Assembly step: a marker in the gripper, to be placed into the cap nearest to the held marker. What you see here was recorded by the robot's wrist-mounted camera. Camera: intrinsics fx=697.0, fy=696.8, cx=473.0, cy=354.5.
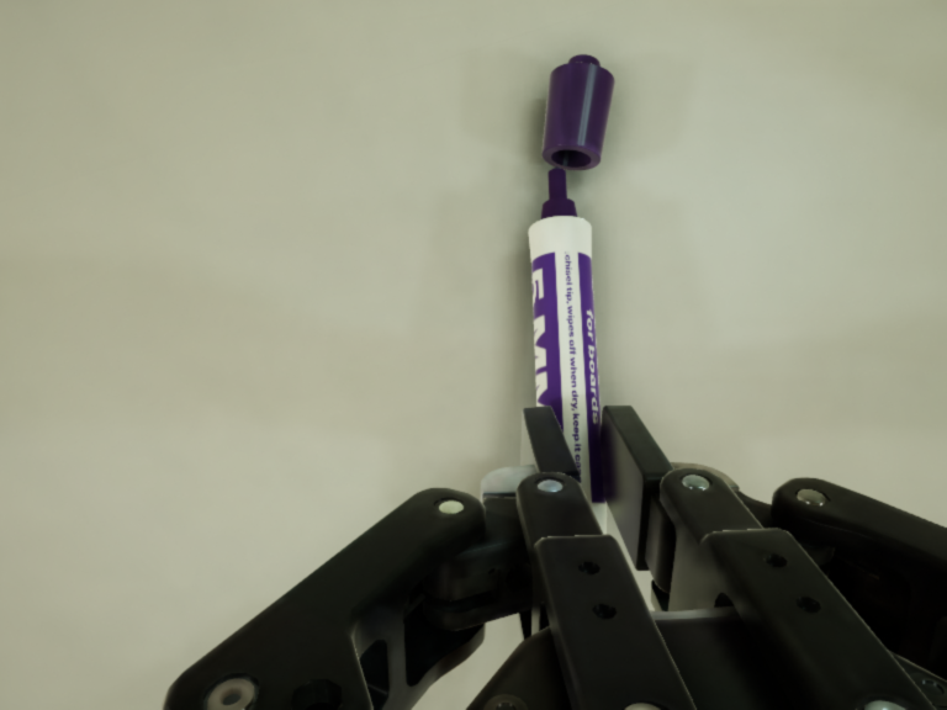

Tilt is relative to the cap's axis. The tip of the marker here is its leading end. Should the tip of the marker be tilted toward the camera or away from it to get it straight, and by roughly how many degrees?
Toward the camera, 6°

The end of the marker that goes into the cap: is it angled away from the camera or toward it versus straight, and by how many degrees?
Away from the camera, 6°

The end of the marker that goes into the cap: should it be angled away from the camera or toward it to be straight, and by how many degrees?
Toward the camera, 6°

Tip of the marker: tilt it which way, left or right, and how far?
10° to the right

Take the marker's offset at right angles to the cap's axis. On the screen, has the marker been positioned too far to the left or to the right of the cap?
It has been positioned too far to the left.

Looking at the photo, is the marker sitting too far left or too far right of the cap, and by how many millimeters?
Too far left, 3.7 mm

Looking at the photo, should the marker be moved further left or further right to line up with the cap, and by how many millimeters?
Further right, 3.7 mm
